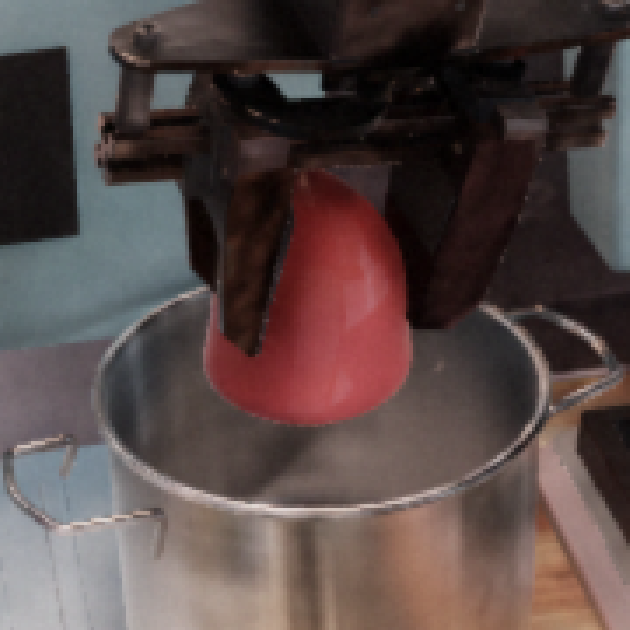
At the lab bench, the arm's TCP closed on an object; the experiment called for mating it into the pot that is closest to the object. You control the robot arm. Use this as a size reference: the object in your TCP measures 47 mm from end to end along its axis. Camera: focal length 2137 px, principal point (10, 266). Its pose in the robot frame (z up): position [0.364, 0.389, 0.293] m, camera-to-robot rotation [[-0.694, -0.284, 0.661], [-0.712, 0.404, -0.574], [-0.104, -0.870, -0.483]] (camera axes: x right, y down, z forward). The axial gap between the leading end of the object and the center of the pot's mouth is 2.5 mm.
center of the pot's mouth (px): (318, 378)
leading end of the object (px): (311, 379)
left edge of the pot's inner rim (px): (102, 385)
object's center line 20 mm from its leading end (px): (310, 291)
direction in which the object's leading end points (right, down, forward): [0.08, 0.90, 0.43]
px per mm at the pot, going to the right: 4.9
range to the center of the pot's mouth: 44.5 cm
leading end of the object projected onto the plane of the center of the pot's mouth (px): (312, 389)
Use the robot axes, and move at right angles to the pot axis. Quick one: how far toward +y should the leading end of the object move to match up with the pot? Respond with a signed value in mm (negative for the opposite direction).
-4.1
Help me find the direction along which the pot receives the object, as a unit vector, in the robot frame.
[0.00, 0.00, -1.00]
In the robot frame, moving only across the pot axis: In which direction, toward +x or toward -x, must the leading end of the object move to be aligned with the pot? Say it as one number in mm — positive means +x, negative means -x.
1.7
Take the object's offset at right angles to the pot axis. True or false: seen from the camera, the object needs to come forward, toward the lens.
False
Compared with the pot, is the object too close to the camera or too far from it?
Too close
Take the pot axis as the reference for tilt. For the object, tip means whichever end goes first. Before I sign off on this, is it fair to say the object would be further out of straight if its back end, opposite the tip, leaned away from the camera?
Yes
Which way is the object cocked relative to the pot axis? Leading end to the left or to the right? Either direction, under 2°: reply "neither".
neither
